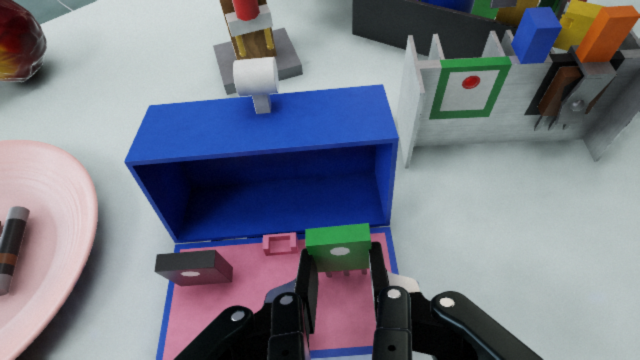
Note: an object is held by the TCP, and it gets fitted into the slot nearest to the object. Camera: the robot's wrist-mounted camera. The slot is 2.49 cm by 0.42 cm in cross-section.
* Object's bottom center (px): [347, 275]
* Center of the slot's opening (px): [352, 267]
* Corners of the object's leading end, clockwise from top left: [328, 275], [366, 272], [366, 275], [328, 278]
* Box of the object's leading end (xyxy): [328, 272, 366, 278]
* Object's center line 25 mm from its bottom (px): [343, 258]
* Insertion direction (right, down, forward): [0.06, 0.56, 0.83]
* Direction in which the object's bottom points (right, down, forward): [0.15, 0.56, 0.82]
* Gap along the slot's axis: 1 mm
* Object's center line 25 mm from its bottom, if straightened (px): [347, 259]
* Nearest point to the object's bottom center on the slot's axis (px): [352, 266]
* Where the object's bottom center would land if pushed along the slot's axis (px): [347, 276]
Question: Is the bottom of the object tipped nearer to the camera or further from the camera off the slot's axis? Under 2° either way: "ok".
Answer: ok
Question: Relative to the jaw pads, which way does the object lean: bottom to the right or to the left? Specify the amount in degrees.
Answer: Right, 1°
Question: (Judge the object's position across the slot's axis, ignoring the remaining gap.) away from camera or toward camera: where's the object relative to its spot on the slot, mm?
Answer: toward camera, 6 mm
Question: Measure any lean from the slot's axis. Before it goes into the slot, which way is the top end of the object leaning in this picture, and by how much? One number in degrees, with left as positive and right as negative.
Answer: 5°
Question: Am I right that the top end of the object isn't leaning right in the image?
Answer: Yes
